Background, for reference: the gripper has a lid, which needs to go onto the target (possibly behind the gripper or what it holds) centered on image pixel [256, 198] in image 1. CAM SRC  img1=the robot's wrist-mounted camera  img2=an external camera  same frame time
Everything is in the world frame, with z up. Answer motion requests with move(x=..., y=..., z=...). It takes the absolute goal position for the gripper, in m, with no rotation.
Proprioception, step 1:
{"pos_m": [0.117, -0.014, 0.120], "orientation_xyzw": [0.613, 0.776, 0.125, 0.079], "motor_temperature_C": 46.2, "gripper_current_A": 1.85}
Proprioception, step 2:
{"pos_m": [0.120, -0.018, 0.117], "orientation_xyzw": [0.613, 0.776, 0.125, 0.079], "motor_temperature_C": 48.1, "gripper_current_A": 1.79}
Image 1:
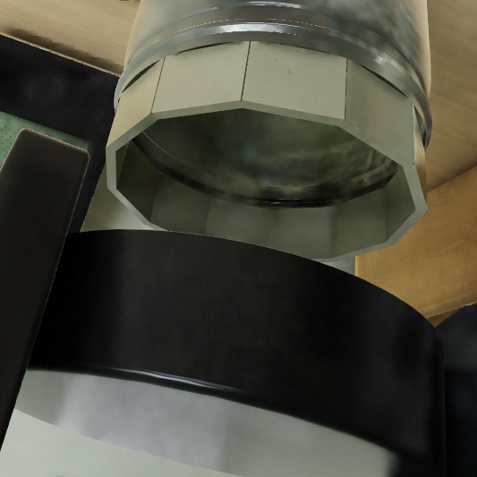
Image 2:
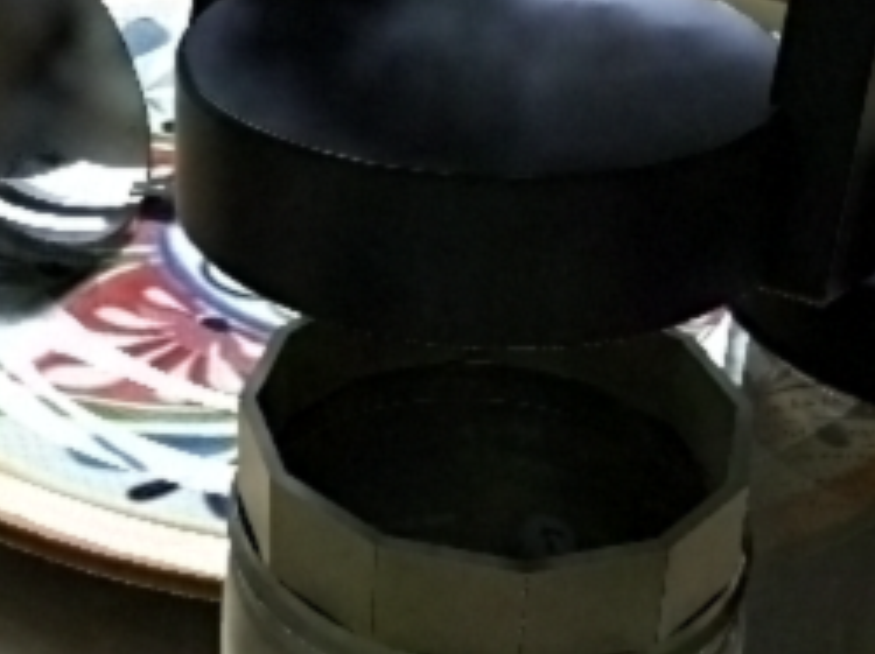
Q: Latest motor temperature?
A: 48.1 C
